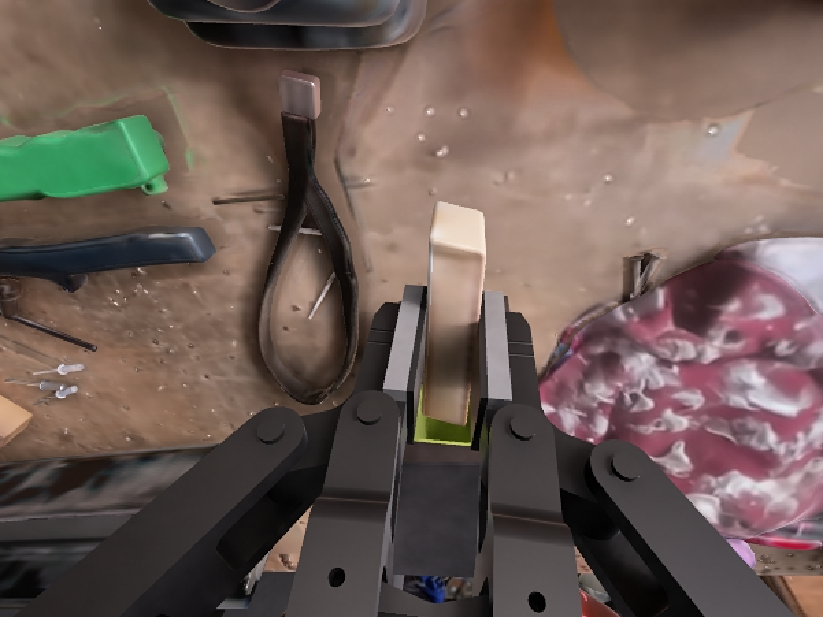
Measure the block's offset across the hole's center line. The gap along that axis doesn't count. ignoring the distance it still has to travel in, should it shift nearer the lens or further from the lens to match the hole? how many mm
nearer the lens, 2 mm
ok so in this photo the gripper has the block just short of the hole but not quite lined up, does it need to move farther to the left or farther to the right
farther to the left
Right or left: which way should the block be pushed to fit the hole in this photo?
It should be pushed to the left.
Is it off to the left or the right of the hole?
right
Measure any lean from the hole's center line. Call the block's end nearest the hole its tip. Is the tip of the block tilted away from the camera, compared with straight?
Yes
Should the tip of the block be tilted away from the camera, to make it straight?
No
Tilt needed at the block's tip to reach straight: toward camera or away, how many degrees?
Toward, 10.7°
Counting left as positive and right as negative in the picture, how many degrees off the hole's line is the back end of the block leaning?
-7.7°
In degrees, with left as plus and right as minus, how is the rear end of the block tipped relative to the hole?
-7.7°
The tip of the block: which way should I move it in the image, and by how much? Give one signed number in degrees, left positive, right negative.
-7.7°
